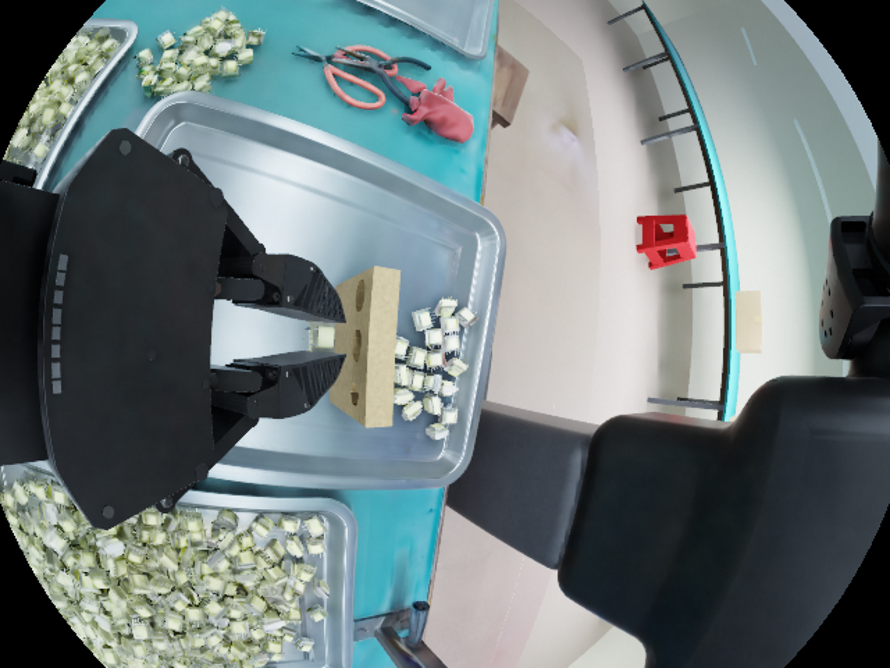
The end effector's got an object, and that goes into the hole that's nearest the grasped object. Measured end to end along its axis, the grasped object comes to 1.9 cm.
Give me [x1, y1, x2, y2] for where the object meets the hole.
[230, 260, 370, 400]
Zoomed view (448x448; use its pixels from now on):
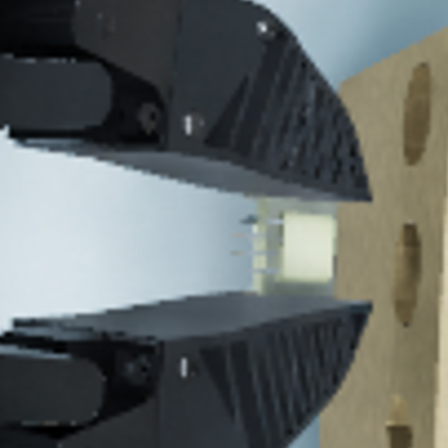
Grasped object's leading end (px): (330, 250)
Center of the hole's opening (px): (405, 273)
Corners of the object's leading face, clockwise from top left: (327, 203), (340, 202), (335, 298), (321, 296)
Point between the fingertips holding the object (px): (305, 247)
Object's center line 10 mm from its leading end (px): (282, 247)
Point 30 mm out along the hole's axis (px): (261, 264)
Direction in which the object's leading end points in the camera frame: [0.73, 0.06, 0.68]
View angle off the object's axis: 67°
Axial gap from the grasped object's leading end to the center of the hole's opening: 18.1 mm
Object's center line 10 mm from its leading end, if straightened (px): (279, 246)
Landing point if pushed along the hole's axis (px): (420, 256)
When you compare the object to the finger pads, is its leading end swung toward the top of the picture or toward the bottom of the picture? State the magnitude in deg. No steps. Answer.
Down, 1°
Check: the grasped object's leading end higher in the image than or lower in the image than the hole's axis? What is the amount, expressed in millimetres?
Higher, 3.5 mm
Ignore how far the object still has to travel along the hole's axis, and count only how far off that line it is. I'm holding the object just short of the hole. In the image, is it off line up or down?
up
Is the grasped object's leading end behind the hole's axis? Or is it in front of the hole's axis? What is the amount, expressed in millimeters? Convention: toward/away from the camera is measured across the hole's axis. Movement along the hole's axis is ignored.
Hard to tell from this view: probably between 12.0 mm in front and 0.0 mm. I'd look again from closer, or from another side.
